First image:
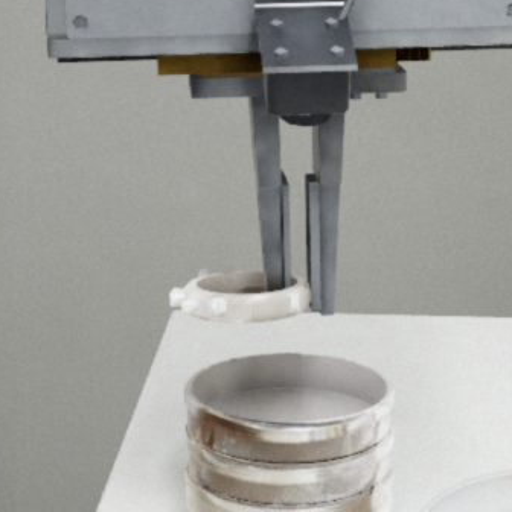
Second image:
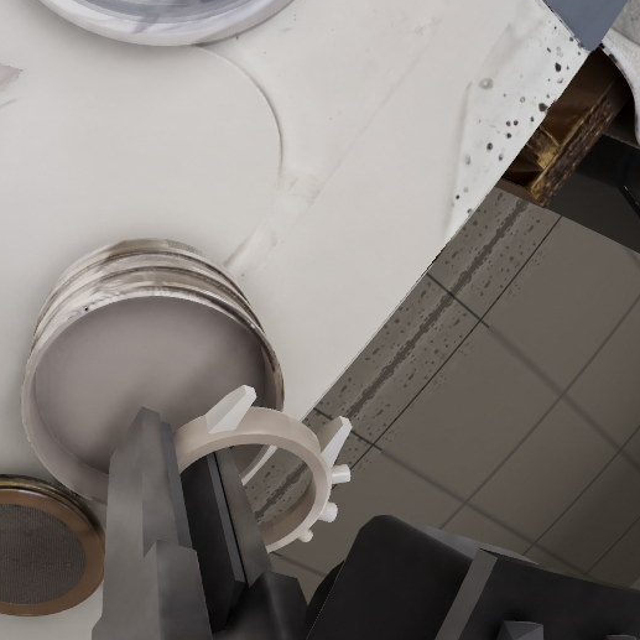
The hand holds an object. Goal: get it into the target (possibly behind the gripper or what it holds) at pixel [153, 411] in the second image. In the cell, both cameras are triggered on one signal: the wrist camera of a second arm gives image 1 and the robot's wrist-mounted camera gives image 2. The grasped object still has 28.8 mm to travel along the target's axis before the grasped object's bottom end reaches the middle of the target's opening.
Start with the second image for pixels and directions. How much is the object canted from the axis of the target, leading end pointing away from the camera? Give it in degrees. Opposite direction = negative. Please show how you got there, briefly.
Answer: Leading end at x=236, y=475
10 mm back along its center line: x=243, y=506
If it were straight, that would be at x=244, y=503
The difference has a component of 2.8 px away from the camera
At about 3.55 px/mm, that's 2.8 / 3.55 = 0.8 mm
Its tail end leans asin(0.8 / 10) = 5° that way, so its leading end points toward the camera
Answer: -5

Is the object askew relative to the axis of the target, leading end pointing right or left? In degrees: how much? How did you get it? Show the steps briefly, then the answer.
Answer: Leading end at x=236, y=475
10 mm back along its center line: x=243, y=506
If it were straight, that would be at x=244, y=503
The difference has a component of 1.4 px left
At about 4.77 px/mm, that's 1.4 / 4.77 = 0.3 mm
Its tail end leans asin(0.3 / 10) = 2° that way, so its leading end points right
Answer: right, 2°

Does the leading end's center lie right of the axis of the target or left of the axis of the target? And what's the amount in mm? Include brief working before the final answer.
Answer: Leading end at x=236, y=475, target at x=153, y=411
Gap along the axis ≈ 28.8 mm
Pushed straight in, it lands at x=217, y=408
Its miss has a component of 62.6 px right
Scale that way ≈ 3.88 px/mm
Offset = 62.6 / 3.88 = 16.1 mm
Answer: right, 16.1 mm

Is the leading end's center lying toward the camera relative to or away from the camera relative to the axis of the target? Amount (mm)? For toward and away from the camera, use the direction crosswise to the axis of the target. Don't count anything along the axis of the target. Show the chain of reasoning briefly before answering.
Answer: The second image: leading end at x=236, y=475, target at x=153, y=411
The first image: leading end at x=247, y=309, target at x=289, y=386
Let g be the gap along the axis, d the offset away from the second image's camera, and s the offset to the right in the second image
s ≈ 16.1 mm
In the second image it looks 16.2 mm out along the axis: 0.53 g + 0.85 d - 0.08 s = 16.2
In the first image it looks 24.0 mm out along the axis: 0.94 g + 0.25 d - 0.23 s = 24.0
Solving: g = 28.8 mm, d = 2.6 mm
Answer: away, 2.6 mm

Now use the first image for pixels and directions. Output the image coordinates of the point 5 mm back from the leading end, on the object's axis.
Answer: x=247, y=294

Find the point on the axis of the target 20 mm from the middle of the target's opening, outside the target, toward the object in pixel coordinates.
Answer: x=290, y=327

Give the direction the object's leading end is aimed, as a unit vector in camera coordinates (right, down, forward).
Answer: [0.02, 0.99, 0.10]

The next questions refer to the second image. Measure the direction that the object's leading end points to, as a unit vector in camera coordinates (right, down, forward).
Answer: [-0.11, -0.45, 0.88]

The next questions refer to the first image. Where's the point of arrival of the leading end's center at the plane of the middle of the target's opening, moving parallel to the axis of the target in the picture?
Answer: x=246, y=395

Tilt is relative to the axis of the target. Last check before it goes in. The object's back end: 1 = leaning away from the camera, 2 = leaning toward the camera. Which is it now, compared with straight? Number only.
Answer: 1

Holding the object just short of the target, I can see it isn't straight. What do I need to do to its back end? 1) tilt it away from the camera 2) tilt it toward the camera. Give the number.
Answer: 2
